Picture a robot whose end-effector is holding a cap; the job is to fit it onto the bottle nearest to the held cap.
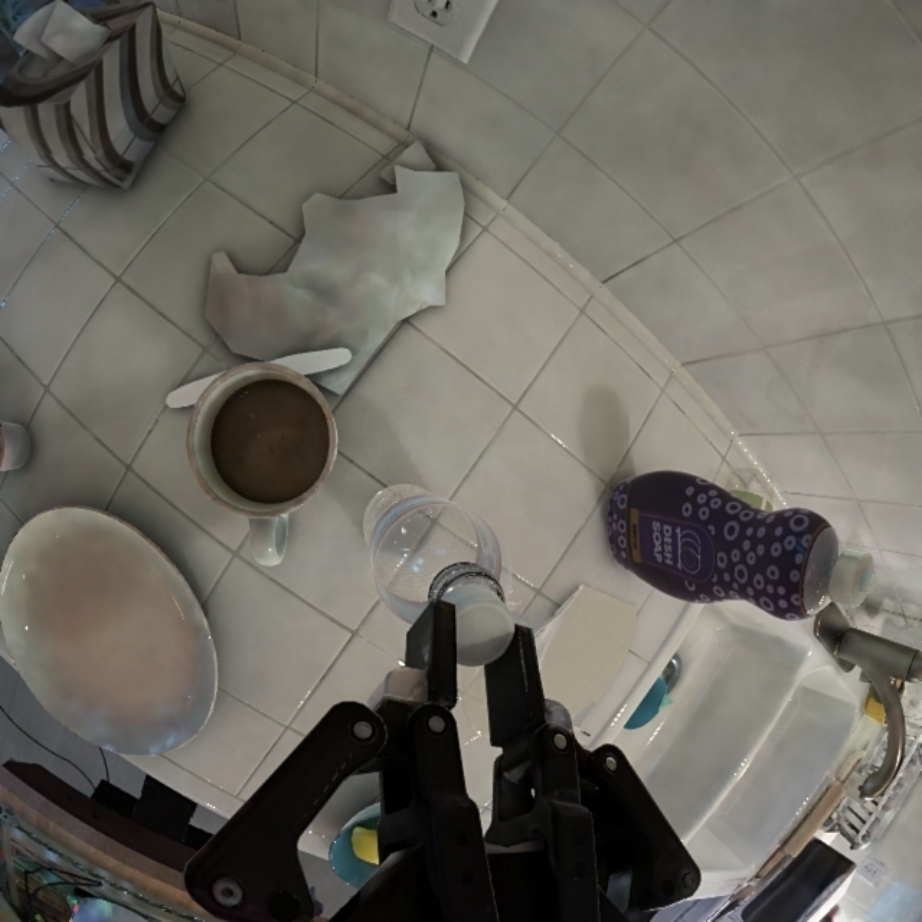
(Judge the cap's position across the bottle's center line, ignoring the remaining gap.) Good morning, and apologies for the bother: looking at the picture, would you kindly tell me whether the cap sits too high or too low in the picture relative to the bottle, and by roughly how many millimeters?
Too low, by 1.7 mm
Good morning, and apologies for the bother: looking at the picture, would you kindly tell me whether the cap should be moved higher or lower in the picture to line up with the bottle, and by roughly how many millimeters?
Higher, by 1.7 mm
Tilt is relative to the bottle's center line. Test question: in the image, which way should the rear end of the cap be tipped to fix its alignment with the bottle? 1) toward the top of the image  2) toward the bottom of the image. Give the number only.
1
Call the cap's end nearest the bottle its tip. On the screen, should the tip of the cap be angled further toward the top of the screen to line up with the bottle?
No
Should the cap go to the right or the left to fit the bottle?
It should go to the right.
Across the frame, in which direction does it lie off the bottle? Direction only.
left
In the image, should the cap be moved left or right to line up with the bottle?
Right
